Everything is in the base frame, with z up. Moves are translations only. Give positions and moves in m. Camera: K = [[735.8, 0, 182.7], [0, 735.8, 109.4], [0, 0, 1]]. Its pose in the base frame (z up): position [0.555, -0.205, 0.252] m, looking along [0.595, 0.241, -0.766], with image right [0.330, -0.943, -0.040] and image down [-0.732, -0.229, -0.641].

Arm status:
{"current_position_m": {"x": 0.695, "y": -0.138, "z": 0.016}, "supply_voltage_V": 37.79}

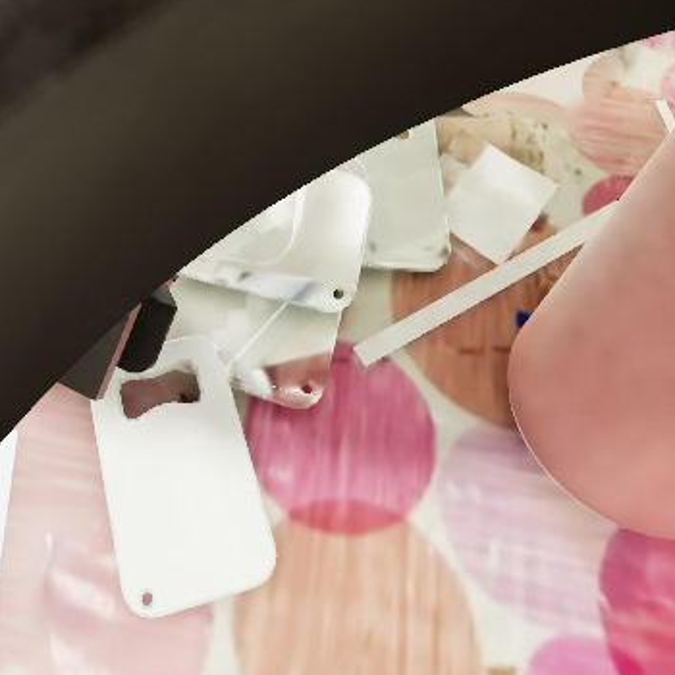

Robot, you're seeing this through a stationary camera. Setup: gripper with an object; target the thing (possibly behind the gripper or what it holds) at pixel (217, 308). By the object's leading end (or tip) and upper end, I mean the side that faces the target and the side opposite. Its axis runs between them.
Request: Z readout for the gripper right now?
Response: 0.016

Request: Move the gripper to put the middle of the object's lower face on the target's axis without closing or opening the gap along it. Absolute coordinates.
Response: {"x": 0.665, "y": -0.136, "z": 0.016}
